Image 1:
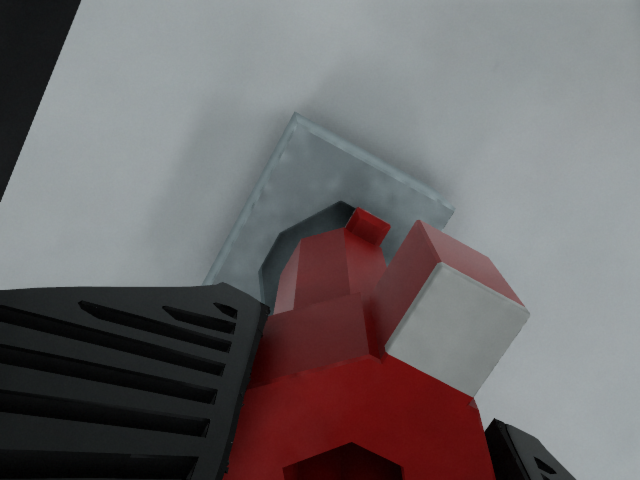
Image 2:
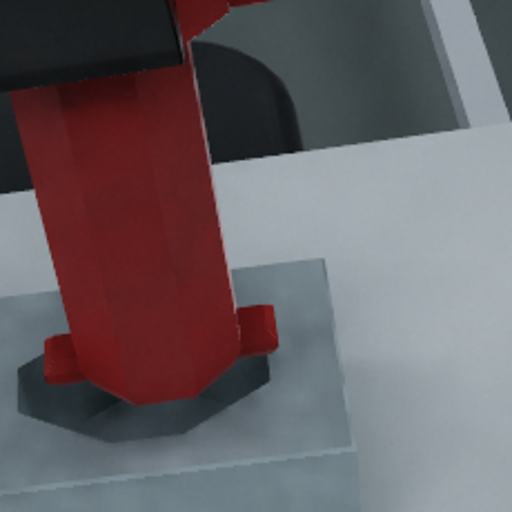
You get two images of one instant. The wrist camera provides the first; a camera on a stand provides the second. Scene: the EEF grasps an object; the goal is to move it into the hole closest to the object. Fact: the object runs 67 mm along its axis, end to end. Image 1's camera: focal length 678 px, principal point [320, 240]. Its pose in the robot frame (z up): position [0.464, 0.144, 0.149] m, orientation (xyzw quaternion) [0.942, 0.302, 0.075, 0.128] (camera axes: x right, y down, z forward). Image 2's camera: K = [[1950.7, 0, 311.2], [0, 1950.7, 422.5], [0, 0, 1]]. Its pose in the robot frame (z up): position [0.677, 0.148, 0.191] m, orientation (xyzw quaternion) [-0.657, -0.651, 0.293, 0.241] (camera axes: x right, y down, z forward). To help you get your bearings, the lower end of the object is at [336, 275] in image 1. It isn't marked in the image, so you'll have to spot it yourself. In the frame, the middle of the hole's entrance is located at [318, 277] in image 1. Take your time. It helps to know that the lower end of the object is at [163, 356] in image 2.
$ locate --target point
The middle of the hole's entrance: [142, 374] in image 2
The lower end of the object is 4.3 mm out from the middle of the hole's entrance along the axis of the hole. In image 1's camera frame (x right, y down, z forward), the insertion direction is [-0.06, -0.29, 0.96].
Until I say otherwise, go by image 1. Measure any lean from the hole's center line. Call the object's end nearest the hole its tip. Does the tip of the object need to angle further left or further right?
Further left
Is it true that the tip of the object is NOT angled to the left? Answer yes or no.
yes
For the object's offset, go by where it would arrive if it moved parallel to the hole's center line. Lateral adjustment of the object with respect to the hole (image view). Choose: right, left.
Left
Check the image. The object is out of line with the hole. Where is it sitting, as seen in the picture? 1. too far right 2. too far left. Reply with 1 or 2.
1
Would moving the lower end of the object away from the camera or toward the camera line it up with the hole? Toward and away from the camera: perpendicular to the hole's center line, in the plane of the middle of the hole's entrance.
away
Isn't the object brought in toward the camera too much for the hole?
Yes
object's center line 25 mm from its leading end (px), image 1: [338, 328]
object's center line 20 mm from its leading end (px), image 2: [136, 229]
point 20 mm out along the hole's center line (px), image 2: [120, 255]
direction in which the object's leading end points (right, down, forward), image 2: [0.11, 0.73, 0.67]
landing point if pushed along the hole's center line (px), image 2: [167, 381]
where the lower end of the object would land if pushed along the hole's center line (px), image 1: [334, 268]
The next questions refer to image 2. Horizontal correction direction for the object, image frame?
left
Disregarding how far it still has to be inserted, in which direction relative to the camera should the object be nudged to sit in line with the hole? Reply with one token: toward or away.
away
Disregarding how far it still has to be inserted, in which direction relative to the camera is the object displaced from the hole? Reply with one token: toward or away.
toward
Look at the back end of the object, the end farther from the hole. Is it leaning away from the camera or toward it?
Away
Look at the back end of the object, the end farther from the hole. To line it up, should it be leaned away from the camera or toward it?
Toward it
